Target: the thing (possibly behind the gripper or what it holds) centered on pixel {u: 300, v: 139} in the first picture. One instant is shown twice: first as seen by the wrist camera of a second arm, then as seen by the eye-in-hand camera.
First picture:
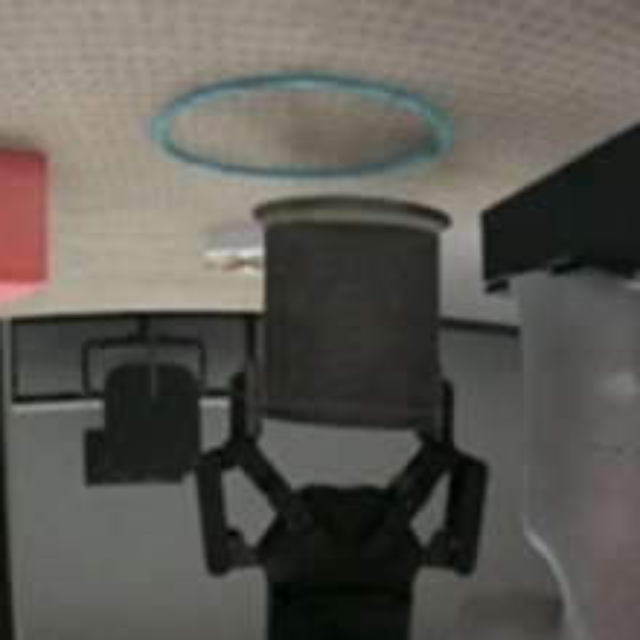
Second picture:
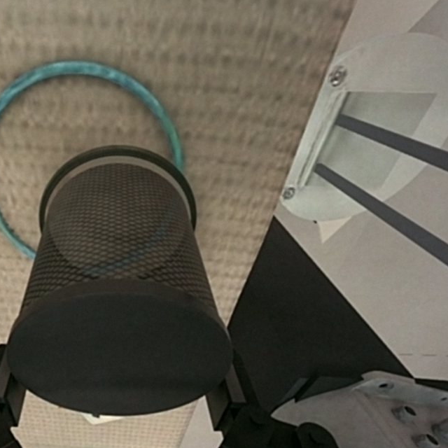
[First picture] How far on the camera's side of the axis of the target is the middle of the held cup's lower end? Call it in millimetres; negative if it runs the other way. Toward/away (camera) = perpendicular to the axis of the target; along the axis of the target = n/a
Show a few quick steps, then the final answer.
The first picture: leading end at [351, 211], target at [300, 139]
The second picture: leading end at [116, 225], target at [80, 191]
Let g be the gap along the axis, d the offset away from the first picture's camera, and s the offset to the right in the first picture
s ≈ 21.8 mm
In the first picture it looks 33.8 mm out along the axis: 0.94 g + 0.35 d - 0.01 s = 33.8
In the second picture it looks 12.5 mm out along the axis: 0.36 g + 0.84 d - 0.42 s = 12.5
Solving: g = 31.6 mm, d = 12.2 mm
Final answer: -12.2
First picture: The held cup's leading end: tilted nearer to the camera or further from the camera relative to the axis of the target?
Nearer
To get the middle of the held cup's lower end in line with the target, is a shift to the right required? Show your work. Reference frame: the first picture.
Leading end at [351, 211], target at [300, 139]
Gap along the axis ≈ 31.8 mm
Pushed straight in, it lands at [349, 149]
Its miss has a component of 48.6 px to the right
Scale that way ≈ 2.22 px/mm
Offset = 48.6 / 2.22 = 21.9 mm
Final answer: No
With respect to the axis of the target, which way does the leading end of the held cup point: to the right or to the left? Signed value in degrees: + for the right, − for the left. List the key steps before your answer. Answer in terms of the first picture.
Leading end at [351, 211]
50 mm back along its center line: [351, 315]
If it were straight, that would be at [354, 314]
The difference has a component of 2.6 px to the left
At about 2.19 px/mm, that's 2.6 / 2.19 = 1.2 mm
Its back end leans asin(1.2 / 50) = 1° that way, so its leading end points to the right
Final answer: 1
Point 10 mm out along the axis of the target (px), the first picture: [301, 159]
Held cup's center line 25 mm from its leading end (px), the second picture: [116, 252]
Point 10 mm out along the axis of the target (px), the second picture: [79, 197]
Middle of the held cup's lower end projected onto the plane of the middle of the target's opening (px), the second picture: [116, 204]
